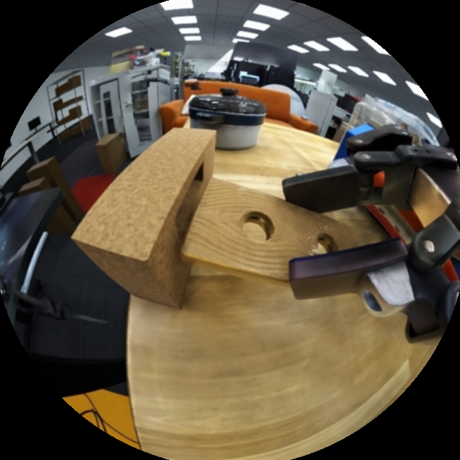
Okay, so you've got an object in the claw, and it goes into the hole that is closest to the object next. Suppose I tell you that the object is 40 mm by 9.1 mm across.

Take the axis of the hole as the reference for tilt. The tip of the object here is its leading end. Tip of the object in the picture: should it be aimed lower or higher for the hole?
lower
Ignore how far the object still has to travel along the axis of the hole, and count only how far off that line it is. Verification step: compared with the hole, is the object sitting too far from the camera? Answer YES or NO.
NO
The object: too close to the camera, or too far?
Too close
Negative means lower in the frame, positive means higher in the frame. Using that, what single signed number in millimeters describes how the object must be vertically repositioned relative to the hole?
+8.5 mm
